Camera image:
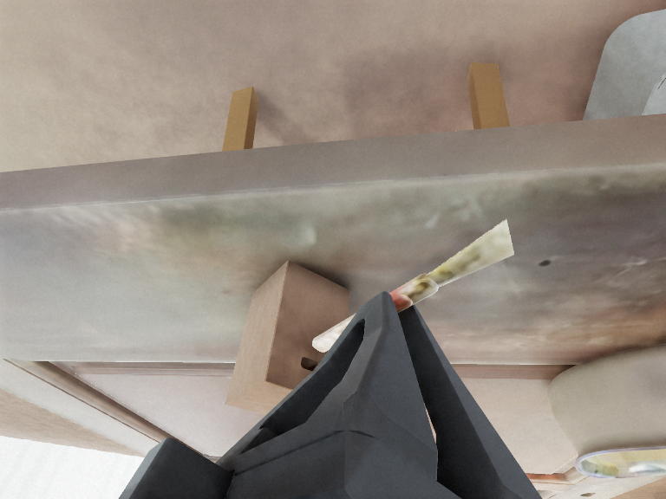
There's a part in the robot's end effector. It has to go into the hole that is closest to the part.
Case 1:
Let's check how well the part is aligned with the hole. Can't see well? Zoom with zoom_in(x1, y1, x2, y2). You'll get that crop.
zoom_in(270, 300, 370, 400)
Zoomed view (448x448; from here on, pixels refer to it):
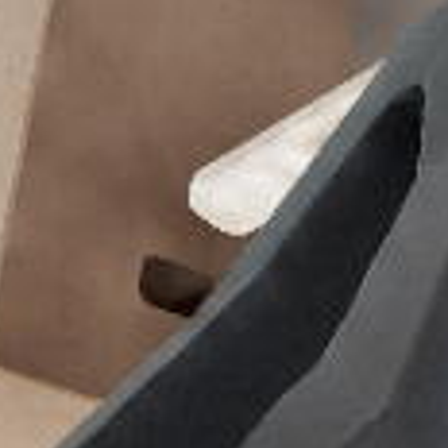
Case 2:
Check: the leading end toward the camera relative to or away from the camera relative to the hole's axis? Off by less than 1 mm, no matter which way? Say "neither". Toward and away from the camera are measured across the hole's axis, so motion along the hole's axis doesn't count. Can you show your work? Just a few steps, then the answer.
Leading end at [210, 208], hole at [178, 289]
Gap along the axis ≈ 8.1 mm
Pushed straight in, it lands at [169, 232]
Its miss has a component of 18.1 px away from the camera
Scale that way ≈ 7.14 px/mm
Offset = 18.1 / 7.14 = 2.5 mm
Answer: Away
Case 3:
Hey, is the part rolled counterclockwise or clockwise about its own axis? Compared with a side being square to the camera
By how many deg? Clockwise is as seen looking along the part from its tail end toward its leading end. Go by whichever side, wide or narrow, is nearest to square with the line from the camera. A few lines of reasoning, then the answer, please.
Across its leading end, its midline runs from [184, 189] to [235, 227]
Square to the camera, that would run from [194, 178] to [226, 239]
So it's rolled about 31° counterclockwise
Answer: Counterclockwise, 31°
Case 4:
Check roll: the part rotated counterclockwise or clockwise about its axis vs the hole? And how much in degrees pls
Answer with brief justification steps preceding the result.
Across its leading end, its midline runs from [184, 189] to [235, 227]
Matched to the hole, that would run from [181, 197] to [237, 219]
So it's rolled about 17° clockwise
Answer: Clockwise, 17°
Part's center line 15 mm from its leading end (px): [288, 163]
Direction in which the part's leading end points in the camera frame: [-0.58, 0.49, 0.66]
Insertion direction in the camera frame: [-0.59, 0.50, 0.63]
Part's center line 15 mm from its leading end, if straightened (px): [291, 161]
